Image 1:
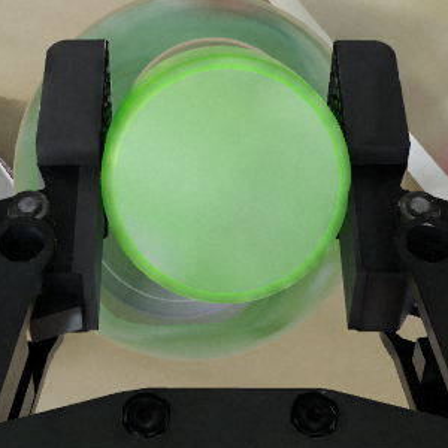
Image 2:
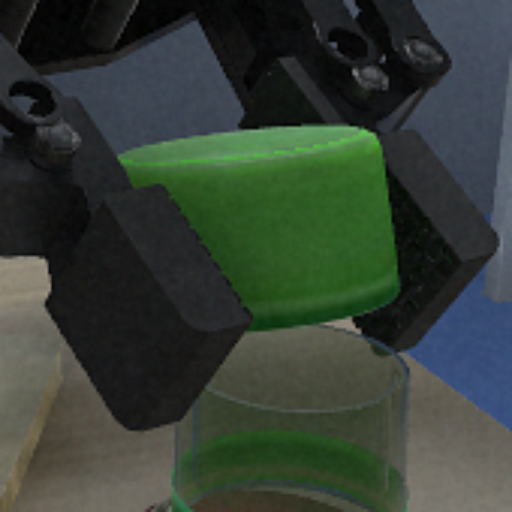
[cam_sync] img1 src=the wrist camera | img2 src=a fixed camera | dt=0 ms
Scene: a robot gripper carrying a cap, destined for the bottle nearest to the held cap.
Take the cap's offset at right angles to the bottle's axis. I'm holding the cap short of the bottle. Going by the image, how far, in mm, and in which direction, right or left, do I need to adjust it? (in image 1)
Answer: 1 mm, left
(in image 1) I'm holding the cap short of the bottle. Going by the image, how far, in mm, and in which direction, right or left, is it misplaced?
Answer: 1 mm, right
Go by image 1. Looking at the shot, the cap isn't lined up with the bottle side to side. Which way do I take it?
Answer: Left
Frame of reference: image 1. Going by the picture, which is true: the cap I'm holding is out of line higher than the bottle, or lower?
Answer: lower
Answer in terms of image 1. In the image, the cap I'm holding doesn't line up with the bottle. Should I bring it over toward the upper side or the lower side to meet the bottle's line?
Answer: upper
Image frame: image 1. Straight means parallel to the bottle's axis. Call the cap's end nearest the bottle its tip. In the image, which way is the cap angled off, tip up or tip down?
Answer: Tip up
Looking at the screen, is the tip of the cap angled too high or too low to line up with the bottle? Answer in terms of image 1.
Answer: Too high
